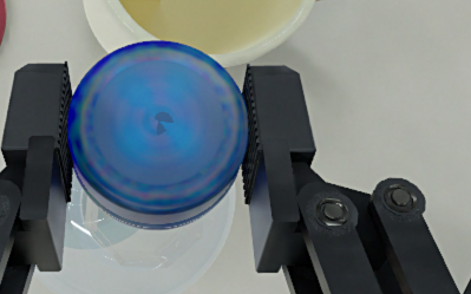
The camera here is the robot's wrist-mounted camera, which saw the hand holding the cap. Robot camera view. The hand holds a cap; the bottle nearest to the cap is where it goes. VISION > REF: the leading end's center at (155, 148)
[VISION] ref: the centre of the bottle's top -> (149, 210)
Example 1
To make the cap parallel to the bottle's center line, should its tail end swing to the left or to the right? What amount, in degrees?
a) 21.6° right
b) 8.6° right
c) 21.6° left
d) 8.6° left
b
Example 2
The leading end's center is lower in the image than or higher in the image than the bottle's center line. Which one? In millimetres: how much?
13.3 mm higher
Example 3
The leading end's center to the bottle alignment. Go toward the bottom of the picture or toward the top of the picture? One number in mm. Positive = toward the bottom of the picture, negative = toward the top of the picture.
13.3
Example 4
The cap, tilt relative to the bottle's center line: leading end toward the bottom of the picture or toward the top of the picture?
Down
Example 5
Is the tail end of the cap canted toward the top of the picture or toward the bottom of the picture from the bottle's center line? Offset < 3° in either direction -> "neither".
Up
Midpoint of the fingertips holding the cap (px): (157, 86)
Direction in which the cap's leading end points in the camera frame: [-0.01, 0.29, 0.96]
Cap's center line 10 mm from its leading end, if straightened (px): (166, 149)
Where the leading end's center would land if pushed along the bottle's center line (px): (142, 147)
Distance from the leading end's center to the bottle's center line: 13.4 mm
